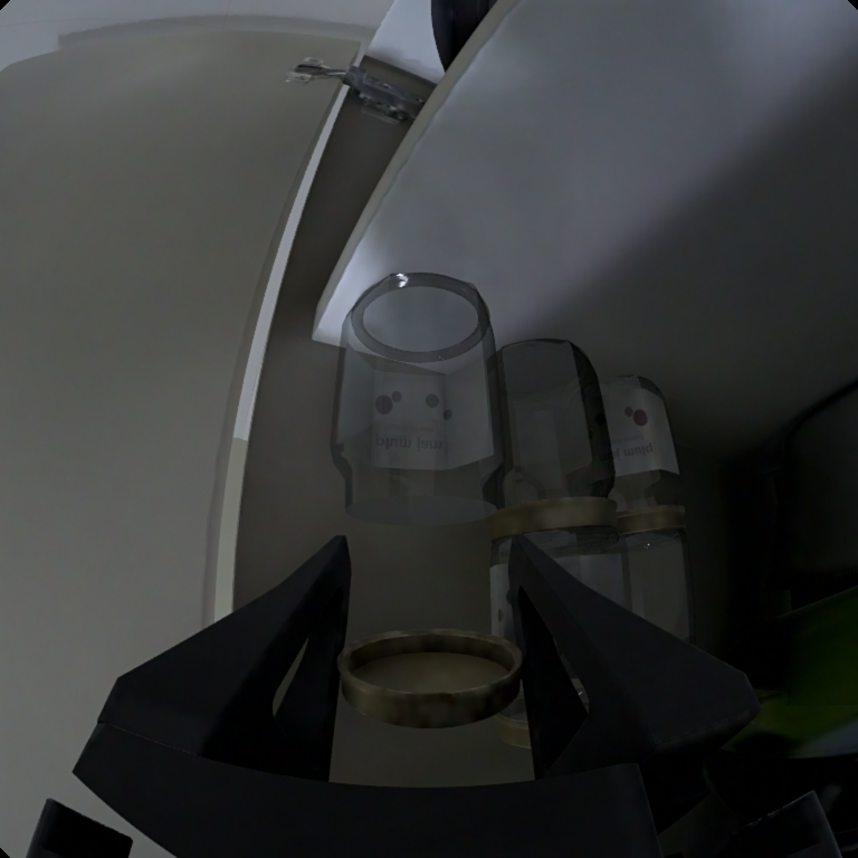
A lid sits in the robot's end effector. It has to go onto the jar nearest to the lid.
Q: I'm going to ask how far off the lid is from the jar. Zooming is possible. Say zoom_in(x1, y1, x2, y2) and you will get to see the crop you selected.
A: zoom_in(250, 490, 530, 770)
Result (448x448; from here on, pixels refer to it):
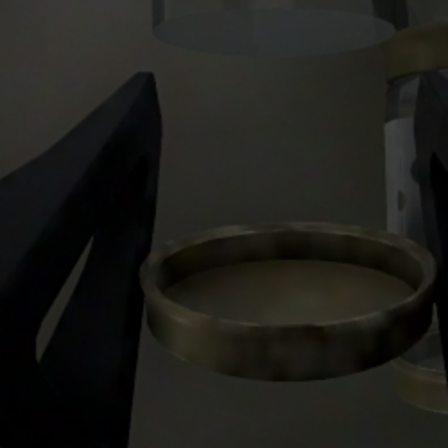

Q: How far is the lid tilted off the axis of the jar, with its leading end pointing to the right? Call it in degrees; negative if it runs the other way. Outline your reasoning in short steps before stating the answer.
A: Leading end at (288, 263)
10 mm back along its center line: (289, 316)
If it were straight, that would be at (289, 321)
The difference has a component of 0.2 px to the right
At about 6.16 px/mm, that's 0.2 / 6.16 = 0.0 mm
Its rear end leans asin(0.0 / 10) = 0° that way
Answer: 0

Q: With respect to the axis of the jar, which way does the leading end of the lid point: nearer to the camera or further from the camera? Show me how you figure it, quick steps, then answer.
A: Leading end at (288, 263)
10 mm back along its center line: (289, 316)
If it were straight, that would be at (289, 321)
The difference has a component of 2.9 px further from the camera
At about 1.31 px/mm, that's 2.9 / 1.31 = 2.2 mm
Its rear end leans asin(2.2 / 10) = 13° that way, so its leading end points nearer to the camera
Answer: Nearer

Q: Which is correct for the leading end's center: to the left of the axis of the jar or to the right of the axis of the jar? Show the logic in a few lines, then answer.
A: Leading end at (288, 263), jar at (274, 37)
Gap along the axis ≈ 38.2 mm
Pushed straight on, it lands at (286, 37)
Its miss has a component of 12.8 px to the right
Scale that way ≈ 5.91 px/mm
Offset = 12.8 / 5.91 = 2.2 mm
Answer: Right
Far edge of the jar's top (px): (275, 57)
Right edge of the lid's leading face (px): (435, 256)
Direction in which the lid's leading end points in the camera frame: [-0.01, -0.98, 0.18]
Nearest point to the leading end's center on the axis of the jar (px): (275, 264)
